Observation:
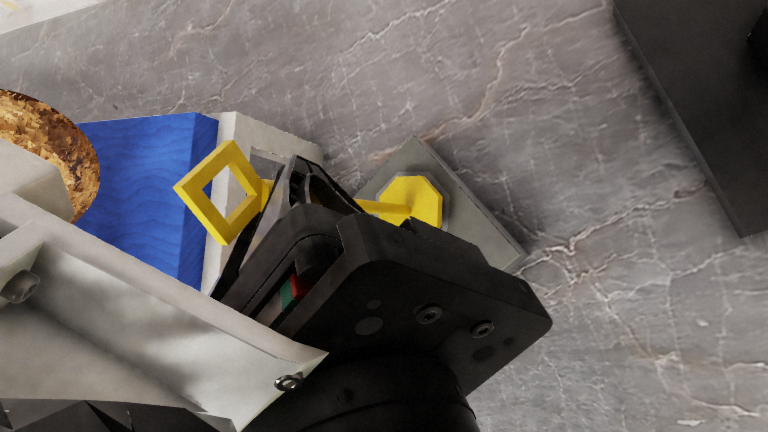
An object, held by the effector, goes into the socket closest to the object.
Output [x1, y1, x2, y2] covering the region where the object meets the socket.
[210, 20, 580, 390]
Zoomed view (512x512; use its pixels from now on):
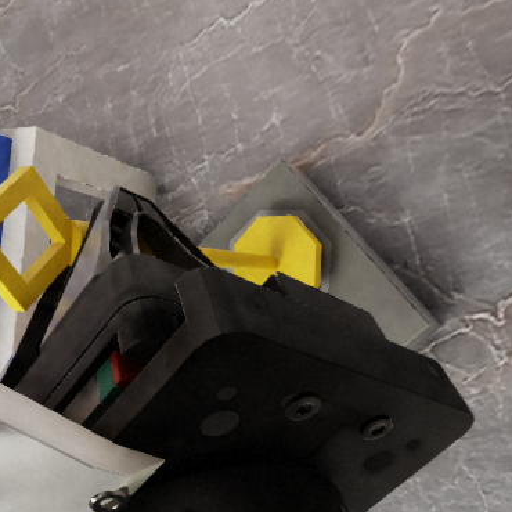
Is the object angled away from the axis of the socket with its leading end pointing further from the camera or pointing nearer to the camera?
nearer
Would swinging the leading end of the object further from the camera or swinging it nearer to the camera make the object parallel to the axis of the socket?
further
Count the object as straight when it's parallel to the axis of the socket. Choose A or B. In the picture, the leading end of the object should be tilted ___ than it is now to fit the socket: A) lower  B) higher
A
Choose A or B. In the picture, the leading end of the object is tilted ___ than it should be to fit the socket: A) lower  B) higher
B
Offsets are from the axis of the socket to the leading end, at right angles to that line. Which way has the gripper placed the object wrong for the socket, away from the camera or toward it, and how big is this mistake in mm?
Toward the camera, 3.1 mm.
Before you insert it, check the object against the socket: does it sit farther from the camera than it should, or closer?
Closer
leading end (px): (279, 264)
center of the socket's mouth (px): (277, 264)
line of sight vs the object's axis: 32°
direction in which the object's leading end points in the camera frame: [0.57, 0.04, 0.82]
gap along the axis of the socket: 4.9 mm
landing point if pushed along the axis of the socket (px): (283, 266)
